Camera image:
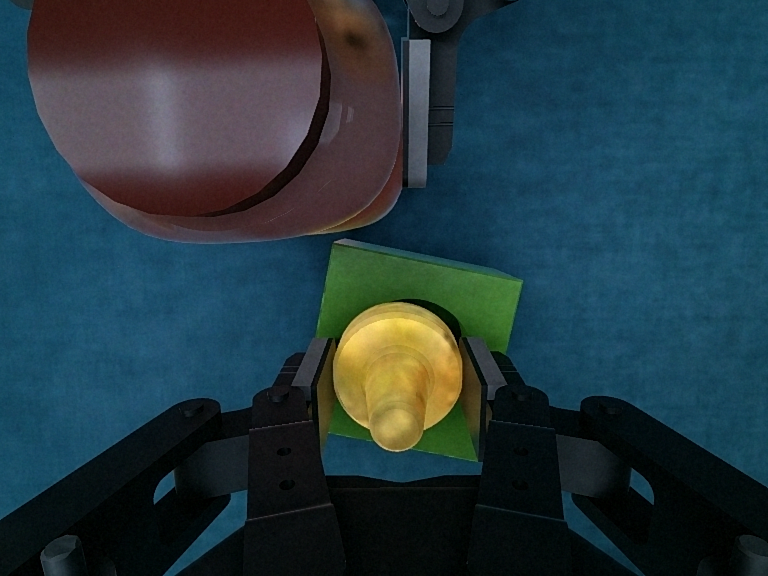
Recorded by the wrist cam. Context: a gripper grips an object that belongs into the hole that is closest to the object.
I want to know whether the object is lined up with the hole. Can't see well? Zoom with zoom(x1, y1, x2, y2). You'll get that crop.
zoom(240, 210, 540, 510)
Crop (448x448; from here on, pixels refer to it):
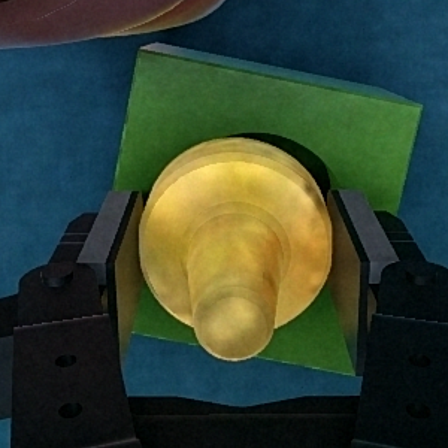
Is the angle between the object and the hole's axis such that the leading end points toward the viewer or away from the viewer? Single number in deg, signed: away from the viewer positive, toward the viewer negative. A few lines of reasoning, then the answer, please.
Leading end at (235, 225)
30 mm back along its center line: (235, 280)
If it were straight, that would be at (238, 270)
The difference has a component of 9.1 px away from the viewer
At about 5.13 px/mm, that's 9.1 / 5.13 = 1.8 mm
Its rear end leans asin(1.8 / 30) = 3° that way, so its leading end points toward the viewer
Final answer: -3
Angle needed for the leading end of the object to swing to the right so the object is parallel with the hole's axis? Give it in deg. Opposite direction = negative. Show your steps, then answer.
Leading end at (235, 225)
30 mm back along its center line: (235, 280)
If it were straight, that would be at (238, 270)
The difference has a component of 4.0 px to the left
At about 5.33 px/mm, that's 4.0 / 5.33 = 0.8 mm
Its rear end leans asin(0.8 / 30) = 2° that way, so its leading end points to the right
Final answer: -2
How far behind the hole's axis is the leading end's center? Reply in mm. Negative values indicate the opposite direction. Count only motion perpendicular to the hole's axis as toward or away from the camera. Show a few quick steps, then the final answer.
Leading end at (235, 225), hole at (254, 226)
Gap along the axis ≈ 1.5 mm
Pushed straight in, it lands at (234, 223)
Its miss has a component of 5.0 px toward the viewer
Scale that way ≈ 4.19 px/mm
Offset = 5.0 / 4.19 = 1.2 mm
Final answer: -1.2
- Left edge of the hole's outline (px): (159, 236)
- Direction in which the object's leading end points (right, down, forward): [0.03, -0.19, 0.98]
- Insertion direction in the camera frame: [0.01, -0.13, 0.99]
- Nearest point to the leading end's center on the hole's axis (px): (254, 228)
